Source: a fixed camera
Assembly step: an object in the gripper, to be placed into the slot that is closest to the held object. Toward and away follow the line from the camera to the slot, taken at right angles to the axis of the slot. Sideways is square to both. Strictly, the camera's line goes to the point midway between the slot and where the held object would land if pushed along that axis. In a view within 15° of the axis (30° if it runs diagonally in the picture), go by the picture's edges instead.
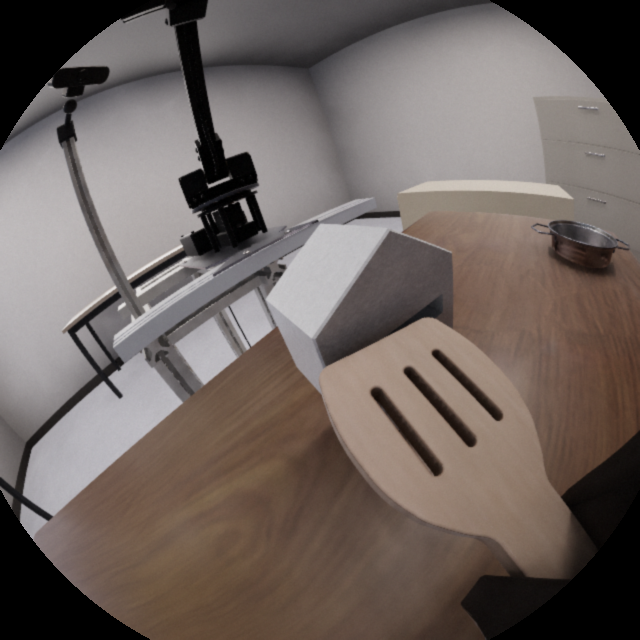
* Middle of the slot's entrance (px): (405, 332)
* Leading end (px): (378, 347)
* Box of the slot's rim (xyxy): [351, 293, 442, 379]
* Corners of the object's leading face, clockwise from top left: (317, 368), (428, 313), (424, 330), (320, 384)
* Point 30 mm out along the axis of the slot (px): (484, 375)
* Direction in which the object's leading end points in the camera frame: [-0.43, -0.57, 0.70]
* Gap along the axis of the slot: 0.47 cm
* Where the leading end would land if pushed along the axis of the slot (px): (367, 340)
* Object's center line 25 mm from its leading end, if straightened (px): (453, 395)
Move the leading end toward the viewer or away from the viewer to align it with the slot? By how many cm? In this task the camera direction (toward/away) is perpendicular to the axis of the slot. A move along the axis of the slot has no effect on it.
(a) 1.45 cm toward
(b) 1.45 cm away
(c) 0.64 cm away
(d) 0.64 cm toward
b
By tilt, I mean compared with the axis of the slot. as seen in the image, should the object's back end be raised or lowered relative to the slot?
it should be raised.
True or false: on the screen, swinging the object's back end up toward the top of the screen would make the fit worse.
False
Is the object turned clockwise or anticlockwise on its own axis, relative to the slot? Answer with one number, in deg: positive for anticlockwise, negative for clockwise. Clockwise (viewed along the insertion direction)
-4
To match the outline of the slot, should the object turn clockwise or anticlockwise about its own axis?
Anticlockwise
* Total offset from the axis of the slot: 1.64 cm
